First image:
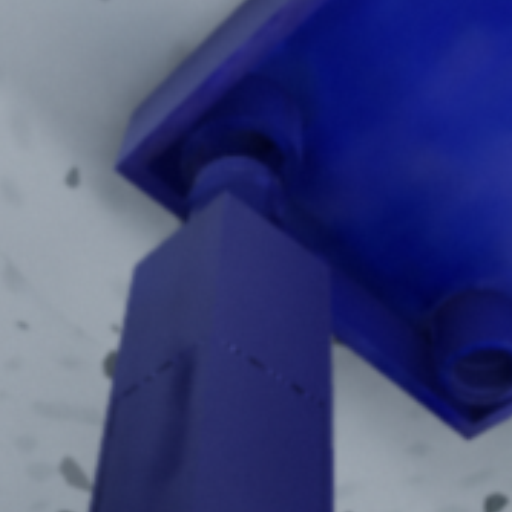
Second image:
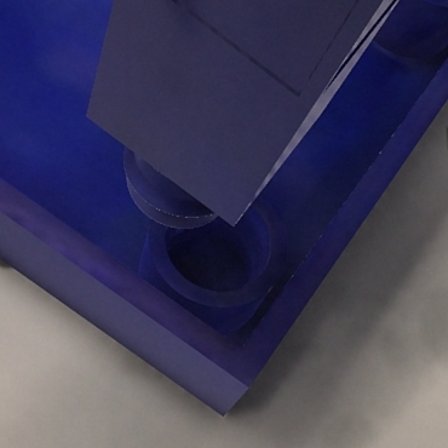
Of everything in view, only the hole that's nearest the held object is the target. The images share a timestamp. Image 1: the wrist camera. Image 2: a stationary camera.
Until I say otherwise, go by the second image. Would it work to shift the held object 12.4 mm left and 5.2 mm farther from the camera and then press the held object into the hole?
Not yet. That move goes the wrong way. Tilt the held object's rear end 4° left and 3° closer to the camera, pivoting on its leading end. Move the held object 12.4 mm right and 5.2 mm farther from the camera. Then push it straight in.

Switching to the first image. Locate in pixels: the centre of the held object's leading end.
(237, 189)

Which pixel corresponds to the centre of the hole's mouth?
(240, 168)

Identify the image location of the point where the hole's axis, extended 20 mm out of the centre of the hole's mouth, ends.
(236, 211)

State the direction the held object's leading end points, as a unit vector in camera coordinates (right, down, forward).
[0.09, -0.74, 0.66]

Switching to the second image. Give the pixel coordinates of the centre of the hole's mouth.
(219, 240)

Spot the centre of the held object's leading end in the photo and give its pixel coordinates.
(178, 183)

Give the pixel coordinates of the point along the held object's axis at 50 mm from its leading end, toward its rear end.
(252, 27)

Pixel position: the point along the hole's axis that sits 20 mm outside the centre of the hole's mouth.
(235, 204)

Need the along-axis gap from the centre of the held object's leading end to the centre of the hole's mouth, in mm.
29.3 mm

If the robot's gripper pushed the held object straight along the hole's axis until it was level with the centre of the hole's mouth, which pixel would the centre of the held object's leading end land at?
(160, 240)

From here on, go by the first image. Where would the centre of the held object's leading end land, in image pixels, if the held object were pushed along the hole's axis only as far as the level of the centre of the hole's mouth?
(244, 125)
